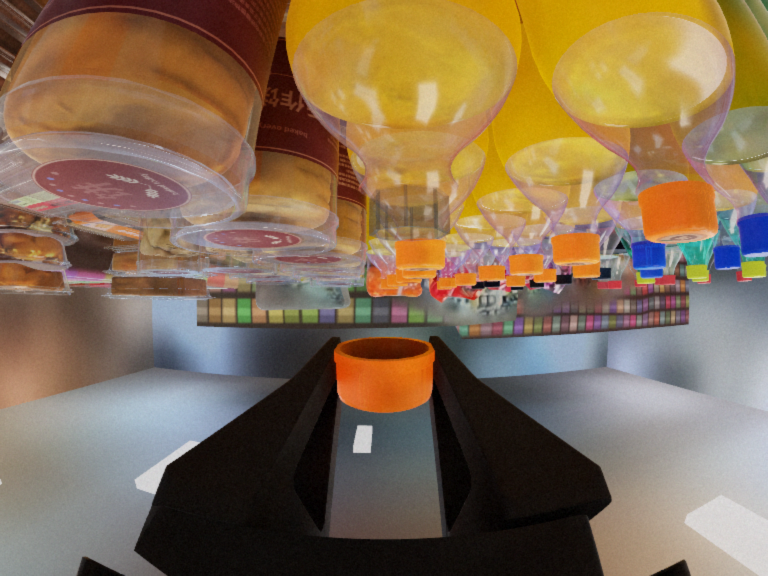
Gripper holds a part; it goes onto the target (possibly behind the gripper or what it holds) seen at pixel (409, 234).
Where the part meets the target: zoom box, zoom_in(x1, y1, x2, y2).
zoom_in(250, 150, 520, 420)
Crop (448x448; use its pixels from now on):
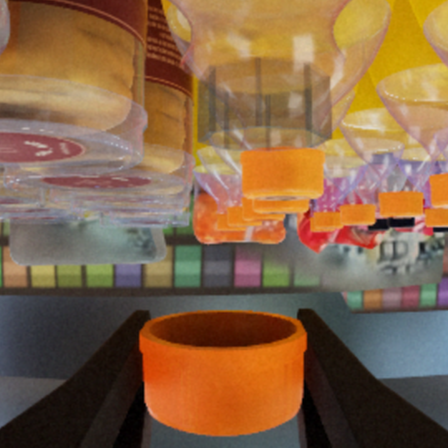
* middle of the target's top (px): [264, 140]
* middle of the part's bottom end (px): [223, 327]
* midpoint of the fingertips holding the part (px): [224, 331]
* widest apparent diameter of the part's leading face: 169 px
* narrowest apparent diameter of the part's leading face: 41 px
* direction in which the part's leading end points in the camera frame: [-0.01, -1.00, -0.07]
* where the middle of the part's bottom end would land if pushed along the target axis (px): [222, 137]
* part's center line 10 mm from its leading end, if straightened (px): [223, 379]
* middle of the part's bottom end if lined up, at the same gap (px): [265, 325]
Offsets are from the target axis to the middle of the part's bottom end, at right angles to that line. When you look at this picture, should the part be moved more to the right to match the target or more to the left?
right
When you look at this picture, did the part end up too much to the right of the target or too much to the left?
left
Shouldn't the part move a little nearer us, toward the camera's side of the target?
No
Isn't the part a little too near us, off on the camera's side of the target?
Yes
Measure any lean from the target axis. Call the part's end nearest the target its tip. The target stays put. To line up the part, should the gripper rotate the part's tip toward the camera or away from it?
Rotate the tip 6° away from the camera.
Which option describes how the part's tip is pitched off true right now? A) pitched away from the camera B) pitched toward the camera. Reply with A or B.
B
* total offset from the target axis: 8.5 mm
